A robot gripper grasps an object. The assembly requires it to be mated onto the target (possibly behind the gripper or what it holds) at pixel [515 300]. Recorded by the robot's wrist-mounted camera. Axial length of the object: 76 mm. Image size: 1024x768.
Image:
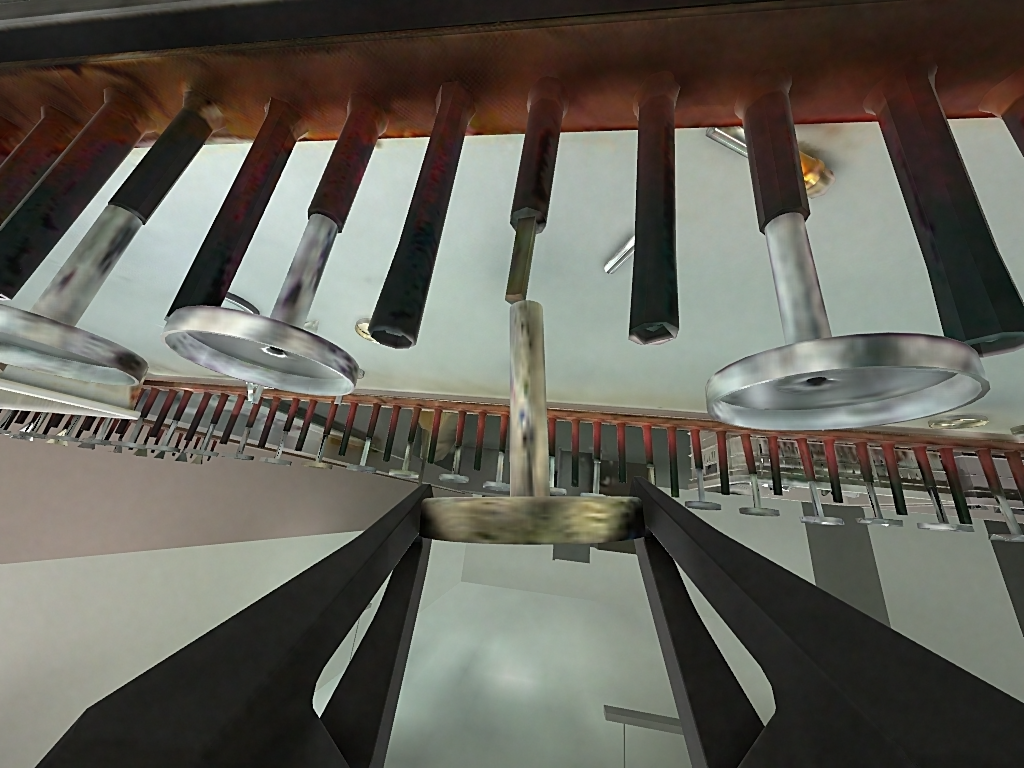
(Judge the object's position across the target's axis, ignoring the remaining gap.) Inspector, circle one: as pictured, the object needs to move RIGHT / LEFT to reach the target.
Left

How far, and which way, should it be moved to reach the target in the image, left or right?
4.5 mm left

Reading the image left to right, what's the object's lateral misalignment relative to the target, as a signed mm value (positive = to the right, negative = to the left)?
+4.5 mm

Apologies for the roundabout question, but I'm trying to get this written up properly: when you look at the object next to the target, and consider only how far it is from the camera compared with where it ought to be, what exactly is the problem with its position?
It's too close to the camera

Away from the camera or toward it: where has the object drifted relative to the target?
Toward it

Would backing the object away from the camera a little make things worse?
No

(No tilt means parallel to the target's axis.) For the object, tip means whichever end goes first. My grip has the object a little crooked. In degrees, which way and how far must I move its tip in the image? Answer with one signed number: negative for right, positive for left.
-6.4°

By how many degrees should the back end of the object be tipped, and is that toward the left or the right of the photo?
6.4°, toward the left.

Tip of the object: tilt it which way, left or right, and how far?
6.4° to the right
